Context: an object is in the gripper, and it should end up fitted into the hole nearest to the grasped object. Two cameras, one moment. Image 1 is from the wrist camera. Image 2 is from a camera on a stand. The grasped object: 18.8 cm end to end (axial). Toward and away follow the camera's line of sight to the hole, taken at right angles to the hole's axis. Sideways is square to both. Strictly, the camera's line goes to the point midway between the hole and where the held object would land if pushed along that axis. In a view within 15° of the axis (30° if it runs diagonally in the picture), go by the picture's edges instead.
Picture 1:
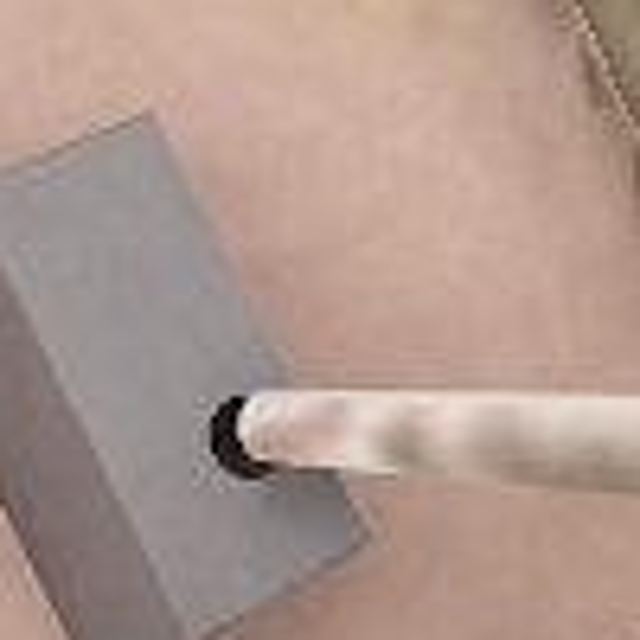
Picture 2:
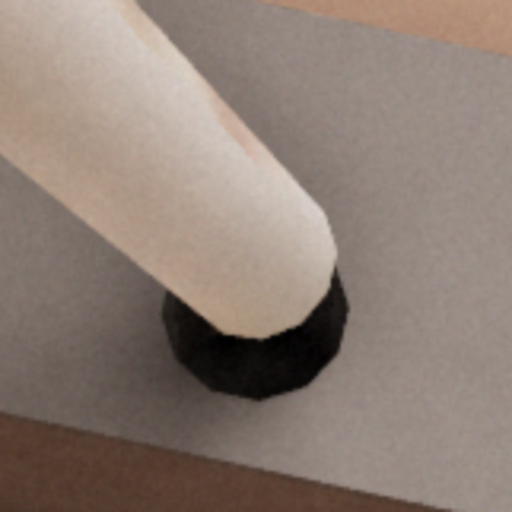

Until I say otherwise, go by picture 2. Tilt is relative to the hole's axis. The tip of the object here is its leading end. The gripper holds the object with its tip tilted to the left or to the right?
The tip is tilted to the right.
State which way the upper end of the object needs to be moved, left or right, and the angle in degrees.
Right, 19 degrees
